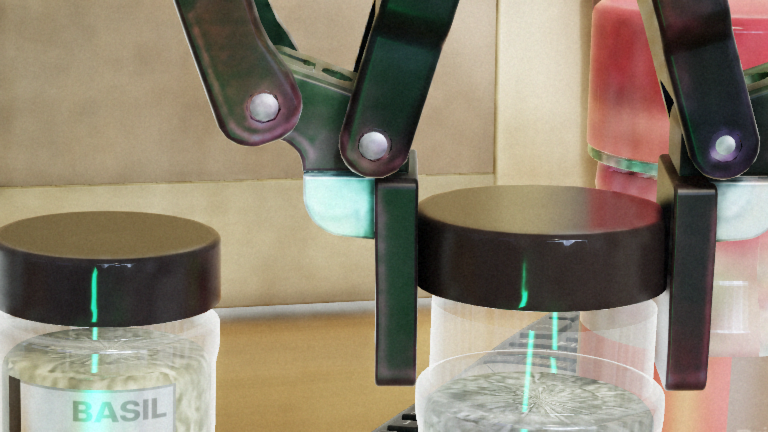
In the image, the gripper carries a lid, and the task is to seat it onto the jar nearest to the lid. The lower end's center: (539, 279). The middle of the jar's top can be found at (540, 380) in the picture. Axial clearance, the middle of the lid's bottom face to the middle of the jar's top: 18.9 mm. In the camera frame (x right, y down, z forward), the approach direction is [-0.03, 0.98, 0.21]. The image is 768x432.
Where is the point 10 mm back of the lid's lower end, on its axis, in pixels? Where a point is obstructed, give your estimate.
(541, 224)
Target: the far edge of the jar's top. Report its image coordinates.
(541, 347)
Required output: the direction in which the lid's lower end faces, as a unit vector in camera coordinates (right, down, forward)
[-0.01, 0.98, 0.21]
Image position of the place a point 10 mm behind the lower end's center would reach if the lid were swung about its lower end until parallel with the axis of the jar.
(542, 224)
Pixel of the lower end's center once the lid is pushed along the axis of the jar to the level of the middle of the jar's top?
(534, 383)
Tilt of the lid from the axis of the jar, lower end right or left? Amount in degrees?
right, 1°
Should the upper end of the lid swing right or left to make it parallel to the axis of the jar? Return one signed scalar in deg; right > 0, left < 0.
1
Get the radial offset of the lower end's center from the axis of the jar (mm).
2 mm
